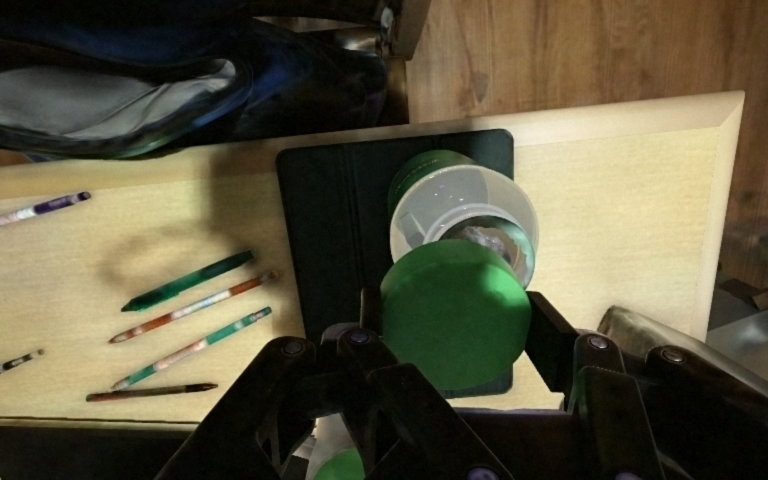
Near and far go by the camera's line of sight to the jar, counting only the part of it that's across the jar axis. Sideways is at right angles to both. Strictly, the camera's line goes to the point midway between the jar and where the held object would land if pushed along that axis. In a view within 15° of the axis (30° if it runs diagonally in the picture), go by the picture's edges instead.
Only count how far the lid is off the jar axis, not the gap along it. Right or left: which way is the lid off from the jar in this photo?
It's off to the left.
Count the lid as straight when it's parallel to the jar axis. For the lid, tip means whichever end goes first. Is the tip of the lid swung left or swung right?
It's swung right.
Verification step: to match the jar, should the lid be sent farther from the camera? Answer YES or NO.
NO
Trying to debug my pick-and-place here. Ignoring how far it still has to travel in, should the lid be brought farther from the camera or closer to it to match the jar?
Closer
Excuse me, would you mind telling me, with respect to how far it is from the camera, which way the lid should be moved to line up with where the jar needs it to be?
Nearer the camera
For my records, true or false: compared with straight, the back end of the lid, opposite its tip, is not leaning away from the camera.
False
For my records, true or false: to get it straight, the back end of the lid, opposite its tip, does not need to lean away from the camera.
True
